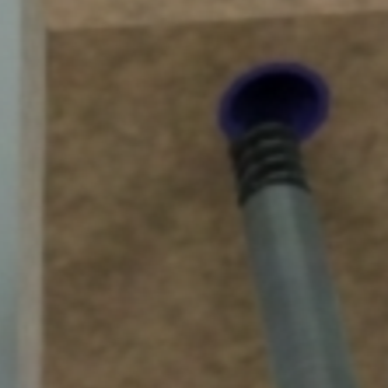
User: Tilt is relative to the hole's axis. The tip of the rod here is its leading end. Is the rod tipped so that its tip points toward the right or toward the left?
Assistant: Its tip points toward the right.

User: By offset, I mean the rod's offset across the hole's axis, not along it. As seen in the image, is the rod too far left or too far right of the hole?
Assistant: Too far left
